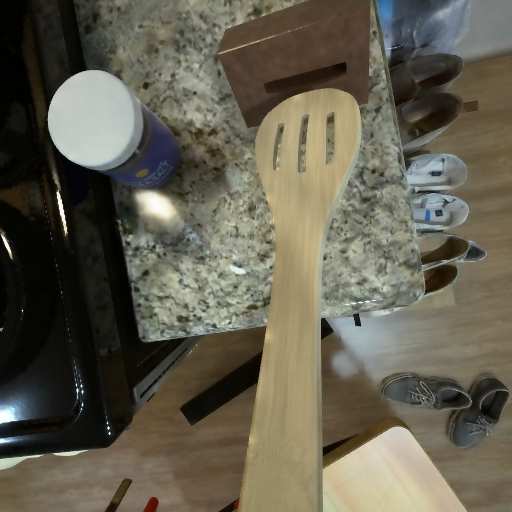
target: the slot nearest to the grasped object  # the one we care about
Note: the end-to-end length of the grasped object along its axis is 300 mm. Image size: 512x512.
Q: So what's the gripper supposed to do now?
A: Swing the grasped object's back end 4.5° away from the camera, pivoting on its leading end. Shift the grasped object 4 mm left and 5 mm away from the camera. Then push it straight in.
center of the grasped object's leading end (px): x=309, y=94
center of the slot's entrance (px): x=304, y=80
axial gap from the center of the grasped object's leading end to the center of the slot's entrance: 23 mm
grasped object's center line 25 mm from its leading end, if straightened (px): x=308, y=121
